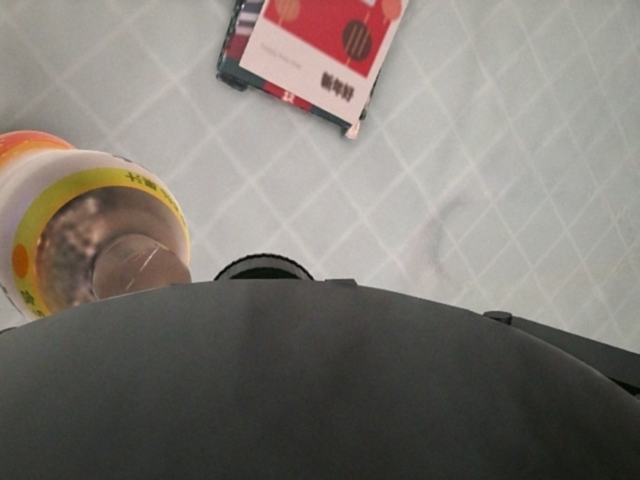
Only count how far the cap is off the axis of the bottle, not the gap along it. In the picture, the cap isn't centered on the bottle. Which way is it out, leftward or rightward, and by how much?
Rightward, 15 mm

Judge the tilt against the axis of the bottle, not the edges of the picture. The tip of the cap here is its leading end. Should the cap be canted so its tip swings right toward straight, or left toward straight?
Left

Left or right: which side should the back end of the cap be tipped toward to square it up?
Right

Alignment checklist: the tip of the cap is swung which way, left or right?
right

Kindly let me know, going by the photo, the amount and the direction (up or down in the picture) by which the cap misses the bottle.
Up, 3 mm

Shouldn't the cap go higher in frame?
No

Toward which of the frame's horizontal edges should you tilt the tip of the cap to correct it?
Toward the top edge

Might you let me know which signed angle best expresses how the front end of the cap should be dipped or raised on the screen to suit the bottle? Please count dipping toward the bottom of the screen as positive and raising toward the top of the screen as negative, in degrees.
-6°
